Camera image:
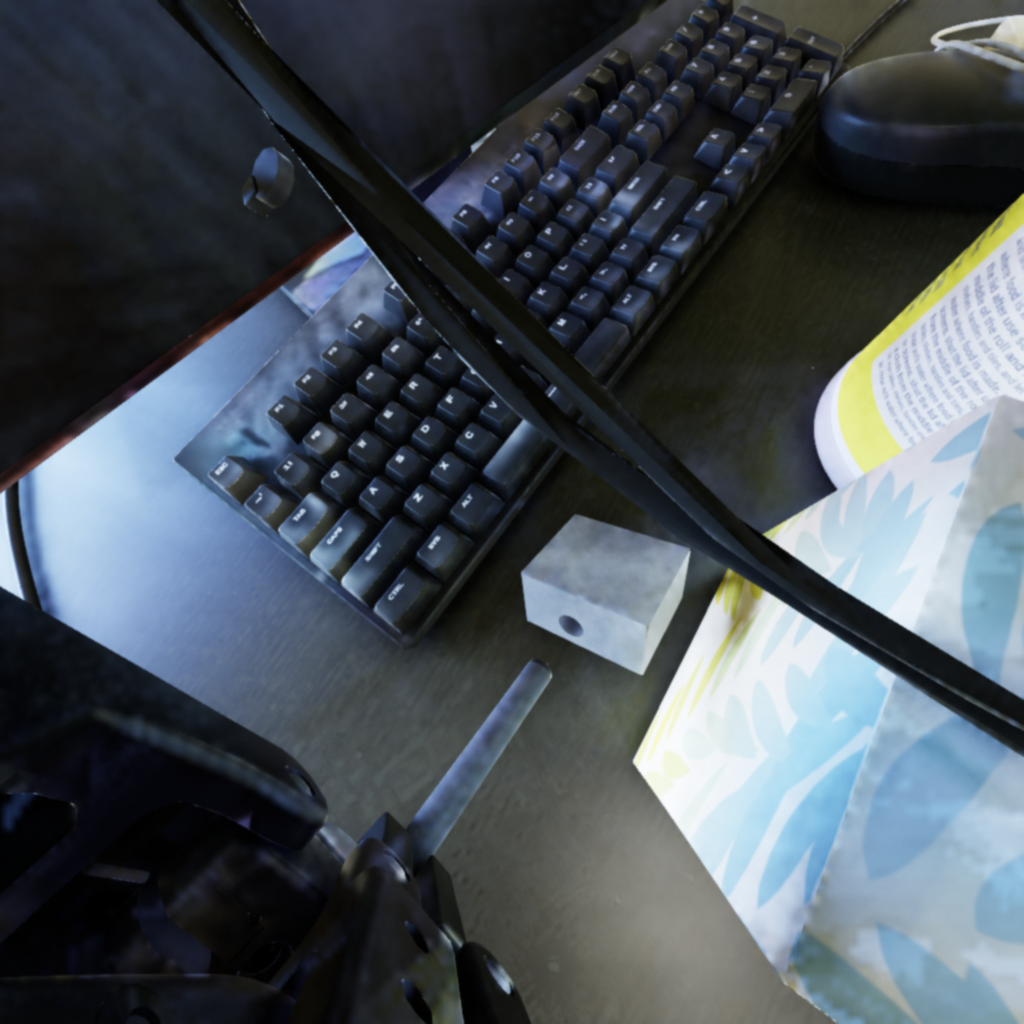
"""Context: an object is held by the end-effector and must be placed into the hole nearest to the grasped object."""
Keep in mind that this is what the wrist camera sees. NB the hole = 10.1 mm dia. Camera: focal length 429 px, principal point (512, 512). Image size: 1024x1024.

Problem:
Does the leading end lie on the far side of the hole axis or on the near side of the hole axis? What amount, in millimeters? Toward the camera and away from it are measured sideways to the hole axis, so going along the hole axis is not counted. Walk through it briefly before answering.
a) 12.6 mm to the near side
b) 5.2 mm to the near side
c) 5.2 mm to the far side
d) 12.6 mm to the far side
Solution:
Leading end at (544, 663), hole at (570, 626)
Gap along the axis ≈ 20.8 mm
Pushed straight in, it lands at (575, 619)
Its miss has a component of 8.1 px to the near side
Scale that way ≈ 1.57 px/mm
Offset = 8.1 / 1.57 = 5.2 mm
Answer: b

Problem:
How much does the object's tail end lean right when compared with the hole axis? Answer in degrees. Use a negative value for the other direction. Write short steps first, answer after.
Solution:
Leading end at (544, 663)
50 mm back along its center line: (440, 812)
If it were straight, that would be at (437, 813)
The difference has a component of 1.7 px right
At about 4.29 px/mm, that's 1.7 / 4.29 = 0.4 mm
Its tail end leans asin(0.4 / 50) = 0° that way
Answer: 0

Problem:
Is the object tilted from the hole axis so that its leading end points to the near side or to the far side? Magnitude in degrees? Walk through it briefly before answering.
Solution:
If it were straight, the object would be seen about 62° from end-on
It's seen about 58° from end-on
Its tail end leans 62 - 58 = 4° to the near side, so its leading end points to the far side
Answer: Far side, 4 deg
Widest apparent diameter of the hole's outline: 29 px
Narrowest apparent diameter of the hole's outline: 15 px
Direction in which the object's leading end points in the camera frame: [0.55, -0.48, 0.68]
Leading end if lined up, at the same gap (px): (539, 669)
